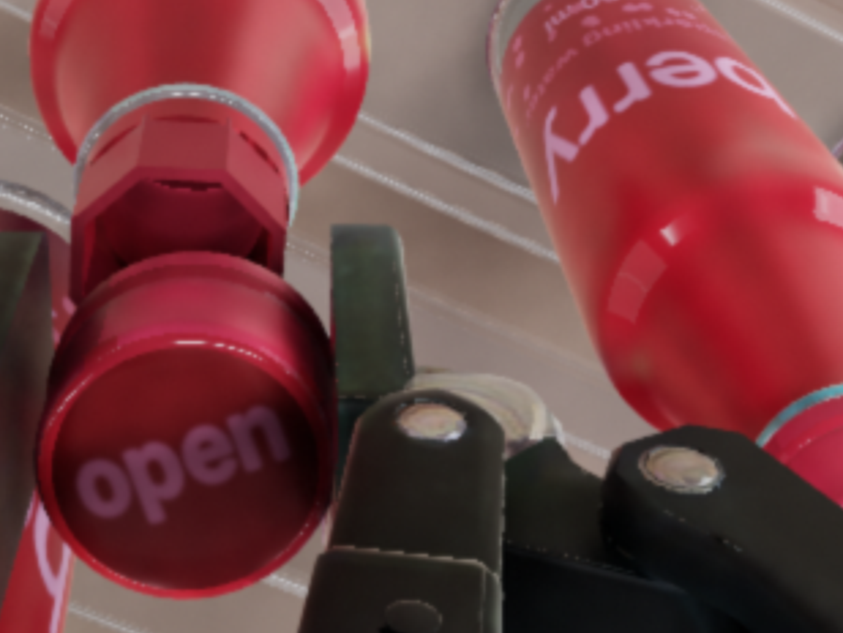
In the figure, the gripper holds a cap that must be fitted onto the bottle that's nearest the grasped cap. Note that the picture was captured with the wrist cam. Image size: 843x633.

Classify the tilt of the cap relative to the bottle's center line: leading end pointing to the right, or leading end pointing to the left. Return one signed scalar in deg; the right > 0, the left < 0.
1
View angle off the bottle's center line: 28°
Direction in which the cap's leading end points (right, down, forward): [-0.04, -0.23, 0.97]
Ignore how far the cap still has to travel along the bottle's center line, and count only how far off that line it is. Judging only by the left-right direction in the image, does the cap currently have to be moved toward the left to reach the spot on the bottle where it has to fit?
Yes
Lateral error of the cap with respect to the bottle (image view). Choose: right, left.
Right
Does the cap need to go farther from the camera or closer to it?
Closer to the camera, by 8.9 mm.
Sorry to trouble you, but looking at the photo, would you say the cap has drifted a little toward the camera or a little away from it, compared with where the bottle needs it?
away
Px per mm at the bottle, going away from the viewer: 8.5
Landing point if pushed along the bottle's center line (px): (198, 340)
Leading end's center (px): (195, 386)
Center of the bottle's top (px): (176, 265)
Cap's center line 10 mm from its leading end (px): (190, 432)
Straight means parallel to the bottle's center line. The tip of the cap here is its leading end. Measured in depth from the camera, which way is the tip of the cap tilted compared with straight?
Away from the camera
